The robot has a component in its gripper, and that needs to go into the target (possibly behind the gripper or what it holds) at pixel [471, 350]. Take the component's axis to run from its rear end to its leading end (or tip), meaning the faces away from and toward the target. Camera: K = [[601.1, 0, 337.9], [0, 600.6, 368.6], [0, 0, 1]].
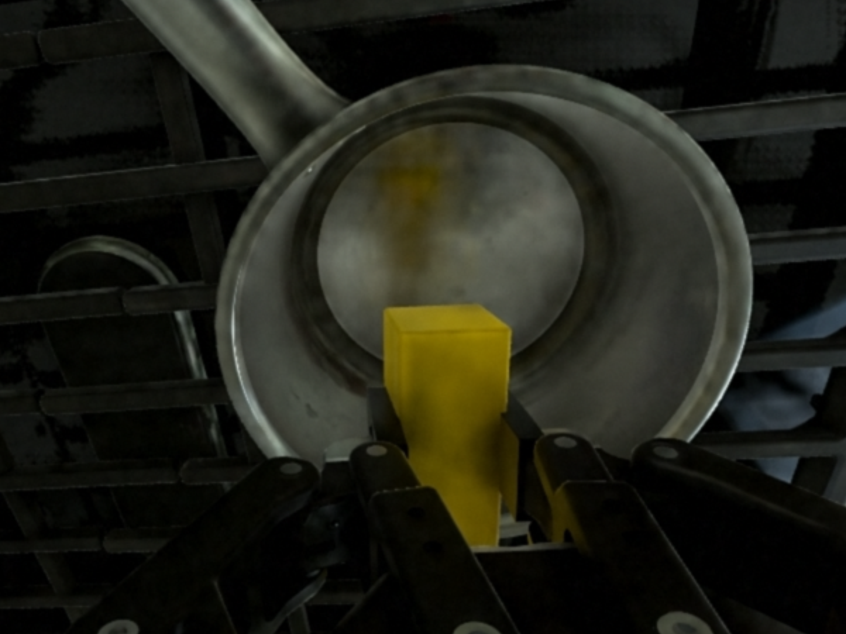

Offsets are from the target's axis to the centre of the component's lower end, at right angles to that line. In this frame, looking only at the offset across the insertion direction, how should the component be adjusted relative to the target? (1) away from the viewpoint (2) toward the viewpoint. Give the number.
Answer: 2
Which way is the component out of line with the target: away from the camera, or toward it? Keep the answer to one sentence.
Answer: It is out of line away from the camera.
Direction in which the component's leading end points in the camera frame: [-0.06, -0.31, 0.95]
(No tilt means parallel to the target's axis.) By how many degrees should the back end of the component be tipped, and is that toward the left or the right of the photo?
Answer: 10°, toward the left.
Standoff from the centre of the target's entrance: 13.2 mm
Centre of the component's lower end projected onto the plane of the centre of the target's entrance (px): [426, 406]
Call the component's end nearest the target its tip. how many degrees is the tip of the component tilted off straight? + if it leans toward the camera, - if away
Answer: -11°
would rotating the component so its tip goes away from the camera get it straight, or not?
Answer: no
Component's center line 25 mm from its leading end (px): [448, 471]
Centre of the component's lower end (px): [429, 431]
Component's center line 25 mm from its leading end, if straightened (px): [435, 489]
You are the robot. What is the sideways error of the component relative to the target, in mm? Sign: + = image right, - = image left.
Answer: -16.1 mm
